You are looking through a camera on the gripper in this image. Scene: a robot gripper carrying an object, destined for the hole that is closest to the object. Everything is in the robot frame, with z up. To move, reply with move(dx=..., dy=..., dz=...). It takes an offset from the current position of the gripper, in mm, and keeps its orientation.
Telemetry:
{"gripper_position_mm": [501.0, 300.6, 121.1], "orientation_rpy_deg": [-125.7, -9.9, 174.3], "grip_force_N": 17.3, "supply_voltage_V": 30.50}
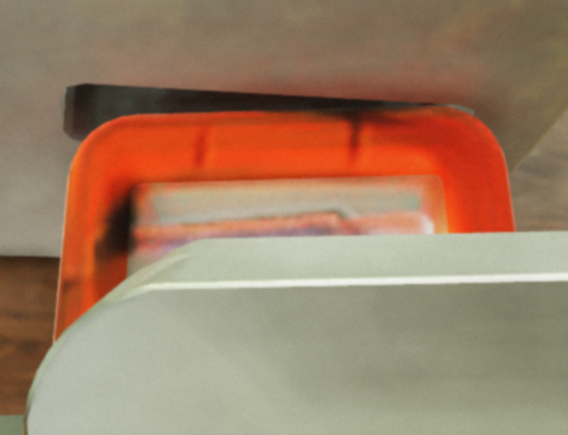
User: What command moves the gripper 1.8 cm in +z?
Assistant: move(dx=0.0, dy=0.0, dz=18.0)
